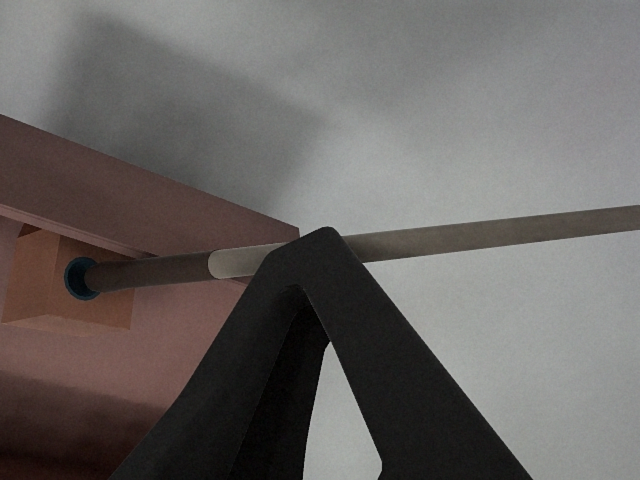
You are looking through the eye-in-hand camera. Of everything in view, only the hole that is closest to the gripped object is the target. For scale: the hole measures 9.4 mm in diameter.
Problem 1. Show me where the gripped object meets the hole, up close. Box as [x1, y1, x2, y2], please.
[40, 230, 170, 360]
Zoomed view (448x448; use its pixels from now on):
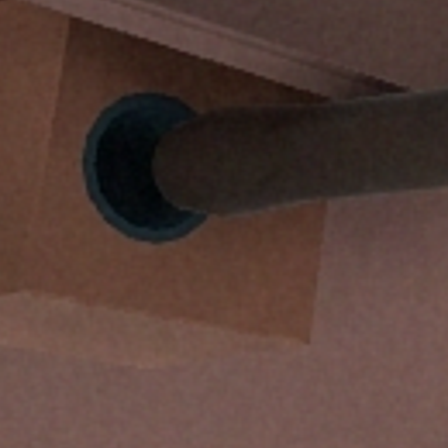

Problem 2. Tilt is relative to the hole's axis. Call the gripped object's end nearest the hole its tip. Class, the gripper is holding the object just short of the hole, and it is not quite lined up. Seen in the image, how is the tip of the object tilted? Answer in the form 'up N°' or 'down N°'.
up 4°

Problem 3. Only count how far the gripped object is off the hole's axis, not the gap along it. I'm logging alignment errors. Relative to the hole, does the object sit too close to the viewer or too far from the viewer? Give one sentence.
It sits too far from the viewer.

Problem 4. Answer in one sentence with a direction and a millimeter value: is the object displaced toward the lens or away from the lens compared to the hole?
It is displaced 2.8 mm away from the lens.

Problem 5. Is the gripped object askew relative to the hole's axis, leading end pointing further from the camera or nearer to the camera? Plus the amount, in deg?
further, 1°
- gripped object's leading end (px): (193, 166)
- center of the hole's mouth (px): (154, 167)
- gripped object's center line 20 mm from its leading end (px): (359, 147)
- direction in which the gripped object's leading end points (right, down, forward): [-0.80, 0.10, 0.59]
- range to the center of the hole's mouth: 16.5 cm
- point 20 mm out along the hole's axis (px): (317, 126)
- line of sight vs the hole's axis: 33°

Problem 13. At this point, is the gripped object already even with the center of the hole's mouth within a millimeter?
yes
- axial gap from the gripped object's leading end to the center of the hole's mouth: 0.6 mm
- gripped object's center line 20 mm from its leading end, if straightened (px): (357, 125)
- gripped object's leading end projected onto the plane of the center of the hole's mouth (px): (188, 167)
